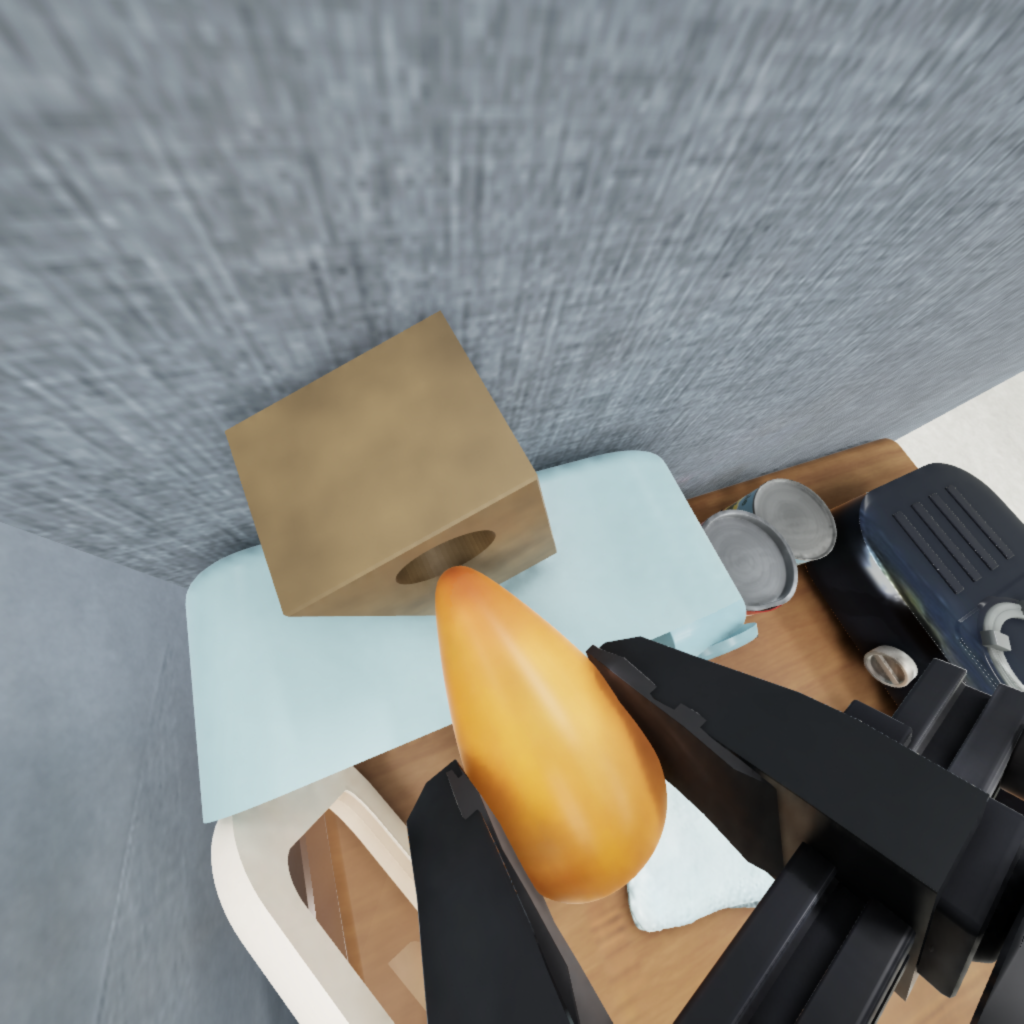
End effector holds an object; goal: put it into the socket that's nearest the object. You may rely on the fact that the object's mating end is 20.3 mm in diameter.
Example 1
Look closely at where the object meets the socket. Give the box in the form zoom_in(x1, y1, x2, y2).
zoom_in(270, 450, 790, 970)
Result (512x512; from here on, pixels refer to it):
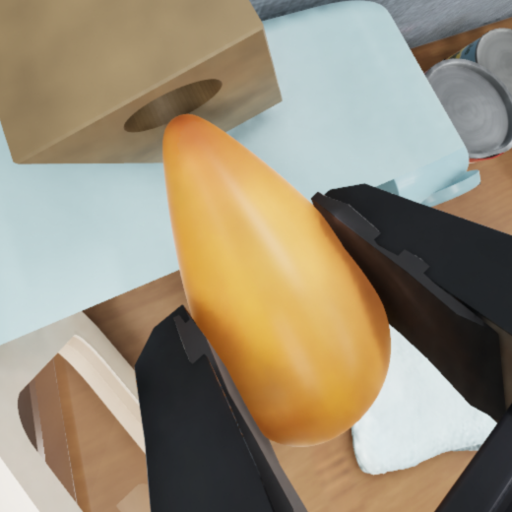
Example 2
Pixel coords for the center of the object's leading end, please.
(175, 117)
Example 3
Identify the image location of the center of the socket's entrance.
(174, 106)
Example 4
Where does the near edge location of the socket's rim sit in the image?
(168, 92)
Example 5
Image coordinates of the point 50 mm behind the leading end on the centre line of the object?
(313, 353)
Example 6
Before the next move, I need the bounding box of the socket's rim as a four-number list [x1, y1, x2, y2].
[123, 79, 222, 132]
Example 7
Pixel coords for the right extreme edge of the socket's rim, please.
(222, 84)
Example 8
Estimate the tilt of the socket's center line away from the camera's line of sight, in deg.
75°
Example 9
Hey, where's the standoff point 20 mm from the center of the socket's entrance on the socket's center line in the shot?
(218, 198)
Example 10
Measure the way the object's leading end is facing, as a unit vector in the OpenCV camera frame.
[-0.53, -0.80, 0.28]
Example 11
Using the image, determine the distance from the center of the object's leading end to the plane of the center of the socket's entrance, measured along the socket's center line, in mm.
1.1 mm
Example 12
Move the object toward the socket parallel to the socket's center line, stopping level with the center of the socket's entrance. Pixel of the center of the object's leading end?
(173, 112)
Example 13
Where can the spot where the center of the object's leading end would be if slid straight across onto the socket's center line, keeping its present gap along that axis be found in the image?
(177, 111)
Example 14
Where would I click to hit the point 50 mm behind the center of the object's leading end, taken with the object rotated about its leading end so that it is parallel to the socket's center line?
(292, 367)
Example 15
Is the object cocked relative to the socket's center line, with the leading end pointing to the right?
no
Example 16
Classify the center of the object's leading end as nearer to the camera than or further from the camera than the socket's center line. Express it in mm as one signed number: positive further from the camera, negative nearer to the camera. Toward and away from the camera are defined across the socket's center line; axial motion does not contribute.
4.0
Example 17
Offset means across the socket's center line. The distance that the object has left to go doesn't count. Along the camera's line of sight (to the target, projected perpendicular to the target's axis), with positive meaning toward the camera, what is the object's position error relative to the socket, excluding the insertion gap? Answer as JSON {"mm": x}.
{"mm": -4.0}
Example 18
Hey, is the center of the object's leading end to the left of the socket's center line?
yes
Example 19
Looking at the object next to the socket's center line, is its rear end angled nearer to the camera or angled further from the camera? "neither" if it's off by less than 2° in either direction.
neither
